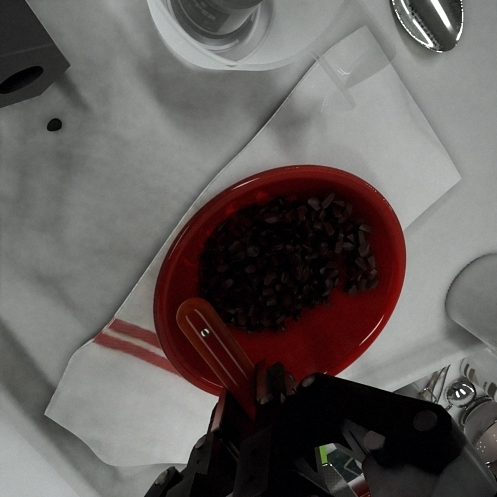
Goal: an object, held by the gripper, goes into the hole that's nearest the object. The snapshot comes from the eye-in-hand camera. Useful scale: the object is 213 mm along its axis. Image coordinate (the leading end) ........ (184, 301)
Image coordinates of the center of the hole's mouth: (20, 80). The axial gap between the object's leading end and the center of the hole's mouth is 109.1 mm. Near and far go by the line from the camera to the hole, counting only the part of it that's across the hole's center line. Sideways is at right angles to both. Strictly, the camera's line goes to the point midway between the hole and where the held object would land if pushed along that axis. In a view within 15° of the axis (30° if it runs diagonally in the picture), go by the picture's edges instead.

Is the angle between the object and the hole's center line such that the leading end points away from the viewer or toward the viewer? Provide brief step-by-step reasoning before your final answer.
If it were straight, the object would be seen about 107° from end-on
It's seen about 96° from end-on
Its tail end leans 107 - 96 = 11° toward the viewer, so its leading end points away from the viewer
Final answer: away
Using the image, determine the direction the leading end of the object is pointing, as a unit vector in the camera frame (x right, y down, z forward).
[-0.58, -0.81, -0.09]
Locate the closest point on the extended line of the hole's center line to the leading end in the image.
(185, 301)
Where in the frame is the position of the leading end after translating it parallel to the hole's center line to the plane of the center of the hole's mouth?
(19, 80)
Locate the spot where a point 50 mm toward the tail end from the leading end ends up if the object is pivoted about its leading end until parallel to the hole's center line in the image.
(240, 376)
